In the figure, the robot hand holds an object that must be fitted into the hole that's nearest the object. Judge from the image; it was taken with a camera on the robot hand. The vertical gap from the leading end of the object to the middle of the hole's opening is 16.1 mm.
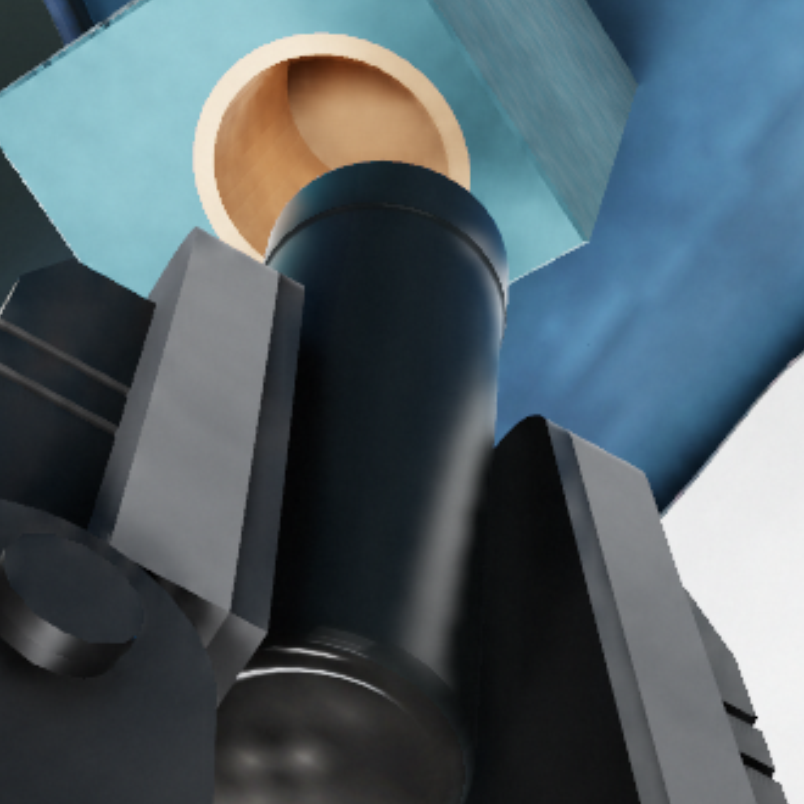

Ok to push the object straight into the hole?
No. Tilt the object's rear end 8 degrees left and 8 degrees up in the image, pivoting on its leading end. Move the object 7.9 mm left. Then guide it straight in.

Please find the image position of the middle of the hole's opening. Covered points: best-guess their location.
(329, 171)

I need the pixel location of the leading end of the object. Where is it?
(387, 265)

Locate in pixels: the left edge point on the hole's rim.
(213, 162)

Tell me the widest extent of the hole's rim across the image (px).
243

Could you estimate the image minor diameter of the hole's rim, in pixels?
221

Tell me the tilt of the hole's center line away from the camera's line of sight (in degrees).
24

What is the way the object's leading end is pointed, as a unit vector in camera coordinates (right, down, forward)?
[0.09, -0.45, 0.89]

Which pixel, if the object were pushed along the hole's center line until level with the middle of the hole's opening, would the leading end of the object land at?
(433, 185)

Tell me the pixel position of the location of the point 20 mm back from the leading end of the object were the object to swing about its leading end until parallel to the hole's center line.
(311, 397)
